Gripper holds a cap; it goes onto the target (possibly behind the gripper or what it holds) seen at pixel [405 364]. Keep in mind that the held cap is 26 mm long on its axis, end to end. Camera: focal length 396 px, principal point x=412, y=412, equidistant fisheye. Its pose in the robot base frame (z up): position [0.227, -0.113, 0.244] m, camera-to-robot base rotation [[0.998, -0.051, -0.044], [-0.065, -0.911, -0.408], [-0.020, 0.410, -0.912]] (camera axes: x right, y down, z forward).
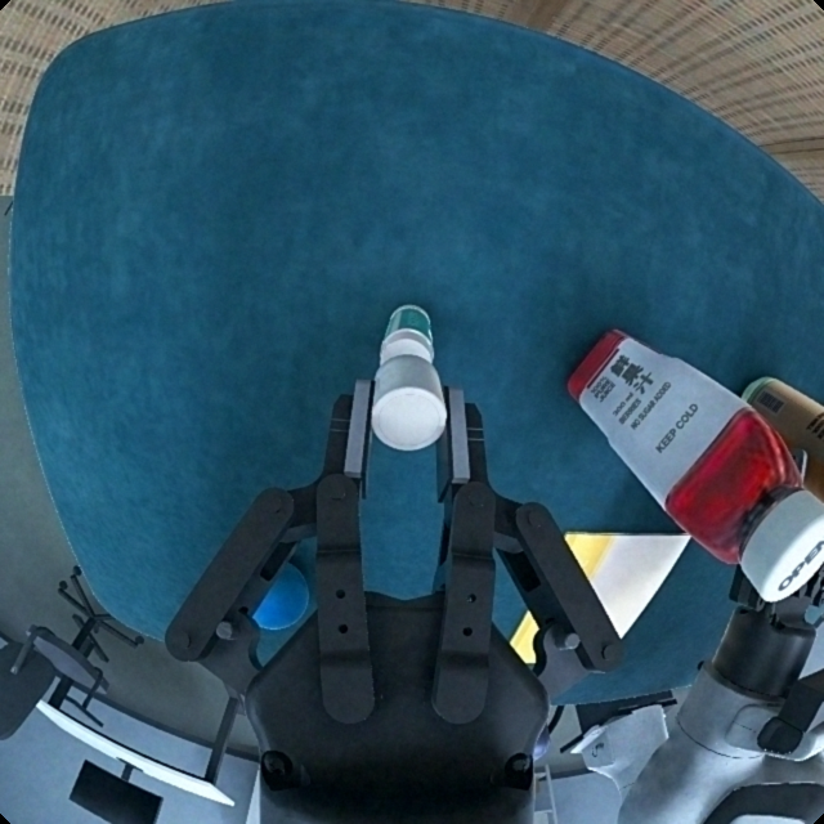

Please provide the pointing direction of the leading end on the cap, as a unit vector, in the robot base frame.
[-0.05, 0.14, -0.99]

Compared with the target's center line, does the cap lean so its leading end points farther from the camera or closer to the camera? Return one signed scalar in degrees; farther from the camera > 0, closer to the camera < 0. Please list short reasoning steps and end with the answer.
If it were straight, the cap would be seen about 20° from end-on
It's seen about 28° from end-on
Its back end leans 28 - 20 = 8° farther from the camera, so its leading end points closer to the camera
Answer: -8

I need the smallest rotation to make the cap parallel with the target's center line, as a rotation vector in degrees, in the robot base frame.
[-8, -3, 0]

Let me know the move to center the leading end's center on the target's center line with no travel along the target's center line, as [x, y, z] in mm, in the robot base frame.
[-0.7, 2.5, 0.0]

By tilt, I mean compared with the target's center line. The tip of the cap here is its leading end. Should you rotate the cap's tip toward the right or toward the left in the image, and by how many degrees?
Toward the right, 4°

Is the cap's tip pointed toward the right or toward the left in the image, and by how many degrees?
Toward the left, 4°

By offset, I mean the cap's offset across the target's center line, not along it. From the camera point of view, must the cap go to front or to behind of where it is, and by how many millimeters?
To front, 2.4 mm

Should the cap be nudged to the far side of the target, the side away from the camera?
No

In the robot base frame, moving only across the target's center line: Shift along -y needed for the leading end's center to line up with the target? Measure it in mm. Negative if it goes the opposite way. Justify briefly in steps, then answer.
Move right ≈ -1.1 mm, along [0.99, -0.17, 0.00]
Move farther from the camera ≈ -2.4 mm, along [-0.17, -0.99, 0.00]
y: -1.1 × -0.17 + -2.4 × -0.99 = 2.6 mm
Answer: -2.6

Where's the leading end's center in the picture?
x=406, y=383

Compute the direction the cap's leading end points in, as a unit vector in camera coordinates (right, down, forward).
[-0.04, -0.53, 0.84]

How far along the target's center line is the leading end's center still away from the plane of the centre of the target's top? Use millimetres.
17.7 mm

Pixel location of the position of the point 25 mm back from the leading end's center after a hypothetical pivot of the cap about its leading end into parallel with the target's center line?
x=404, y=410

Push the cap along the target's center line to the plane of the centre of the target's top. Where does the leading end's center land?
x=408, y=369

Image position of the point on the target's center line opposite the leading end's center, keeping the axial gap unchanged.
x=404, y=377
